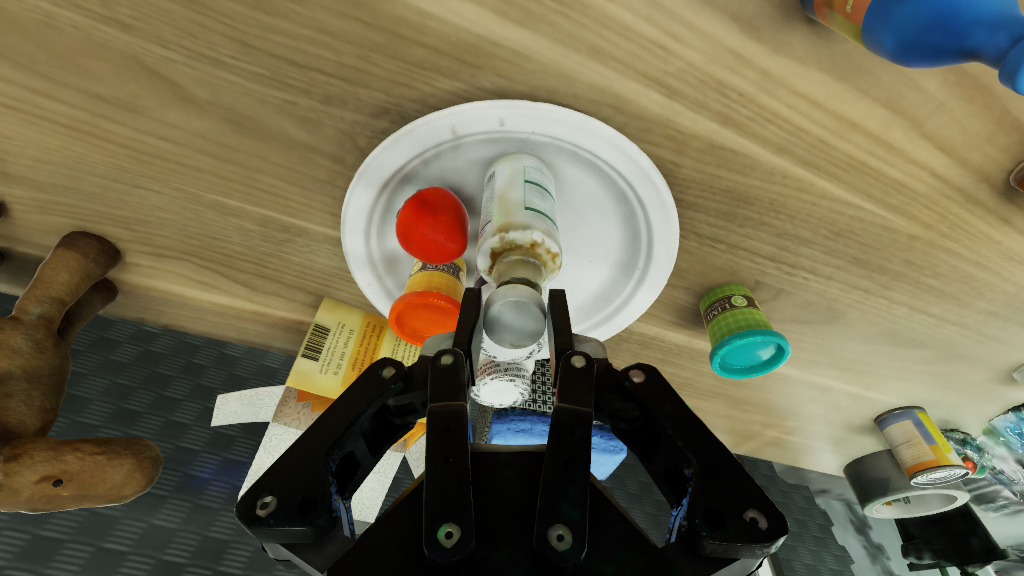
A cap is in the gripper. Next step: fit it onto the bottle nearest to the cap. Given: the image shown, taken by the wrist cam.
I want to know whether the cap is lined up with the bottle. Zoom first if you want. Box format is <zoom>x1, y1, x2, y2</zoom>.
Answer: <zoom>460, 250, 560, 350</zoom>
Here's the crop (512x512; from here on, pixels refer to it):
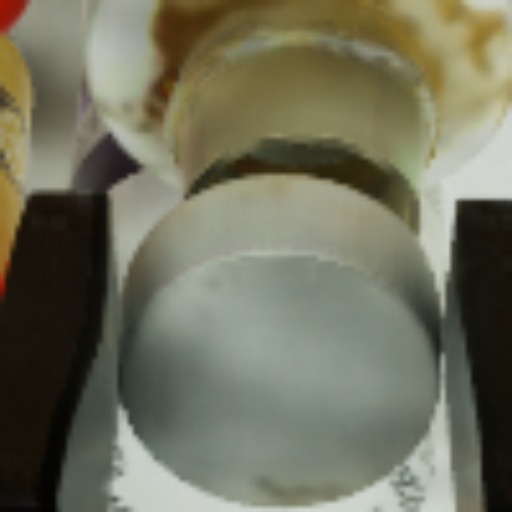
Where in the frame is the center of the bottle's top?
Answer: (301, 221)
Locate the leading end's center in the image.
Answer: (281, 306)
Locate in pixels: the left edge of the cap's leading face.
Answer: (122, 303)
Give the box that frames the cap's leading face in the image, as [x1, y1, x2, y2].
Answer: [123, 171, 440, 431]
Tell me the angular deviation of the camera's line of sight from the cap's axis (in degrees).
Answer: 36°
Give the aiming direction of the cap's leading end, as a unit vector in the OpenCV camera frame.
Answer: [0.02, -0.54, 0.84]
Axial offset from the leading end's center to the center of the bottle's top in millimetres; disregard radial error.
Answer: 10.3 mm
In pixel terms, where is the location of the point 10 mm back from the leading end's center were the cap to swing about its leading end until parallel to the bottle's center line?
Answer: (279, 398)
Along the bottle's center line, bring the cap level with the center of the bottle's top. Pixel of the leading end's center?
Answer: (283, 218)
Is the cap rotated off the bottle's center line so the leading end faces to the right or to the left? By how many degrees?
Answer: 0°
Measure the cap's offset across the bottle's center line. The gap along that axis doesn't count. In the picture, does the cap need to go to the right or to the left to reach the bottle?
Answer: It needs to go to the right.
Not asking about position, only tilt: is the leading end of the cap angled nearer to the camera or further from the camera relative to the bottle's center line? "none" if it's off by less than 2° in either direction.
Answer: further
